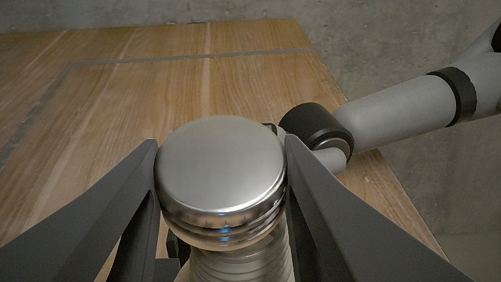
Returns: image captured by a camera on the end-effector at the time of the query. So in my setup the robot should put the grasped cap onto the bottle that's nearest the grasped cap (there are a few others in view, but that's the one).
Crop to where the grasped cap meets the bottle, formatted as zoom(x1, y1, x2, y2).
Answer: zoom(100, 72, 310, 282)
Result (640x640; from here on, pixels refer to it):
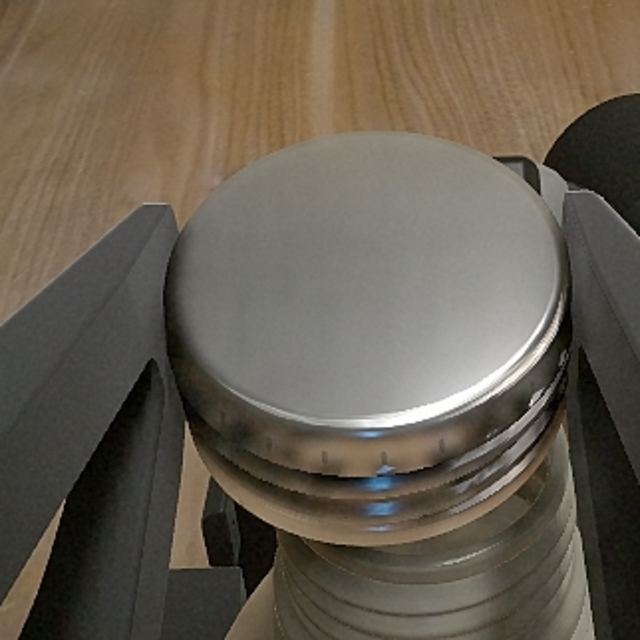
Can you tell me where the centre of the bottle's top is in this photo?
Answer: (422, 447)
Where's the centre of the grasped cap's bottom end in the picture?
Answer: (378, 371)
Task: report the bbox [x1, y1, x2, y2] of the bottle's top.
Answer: [274, 349, 569, 567]
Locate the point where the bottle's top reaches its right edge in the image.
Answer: (568, 434)
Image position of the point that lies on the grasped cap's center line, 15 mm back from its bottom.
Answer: (369, 273)
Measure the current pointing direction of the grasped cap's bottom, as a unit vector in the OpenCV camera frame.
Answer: [0.00, 0.70, 0.71]
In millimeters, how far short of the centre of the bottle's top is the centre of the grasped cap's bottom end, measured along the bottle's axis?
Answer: 16 mm
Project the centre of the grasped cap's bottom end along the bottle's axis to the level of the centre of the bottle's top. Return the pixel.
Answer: (387, 481)
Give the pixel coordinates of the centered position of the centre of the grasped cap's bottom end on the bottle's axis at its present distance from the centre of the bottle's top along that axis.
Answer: (415, 338)
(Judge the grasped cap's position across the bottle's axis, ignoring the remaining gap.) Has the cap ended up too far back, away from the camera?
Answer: No
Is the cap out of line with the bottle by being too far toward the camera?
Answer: Yes
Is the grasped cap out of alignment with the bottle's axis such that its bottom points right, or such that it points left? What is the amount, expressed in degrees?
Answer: 0 degrees
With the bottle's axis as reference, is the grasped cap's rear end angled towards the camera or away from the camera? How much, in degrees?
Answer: towards, 11 degrees
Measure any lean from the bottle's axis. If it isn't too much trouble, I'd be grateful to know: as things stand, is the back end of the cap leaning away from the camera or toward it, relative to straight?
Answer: Toward
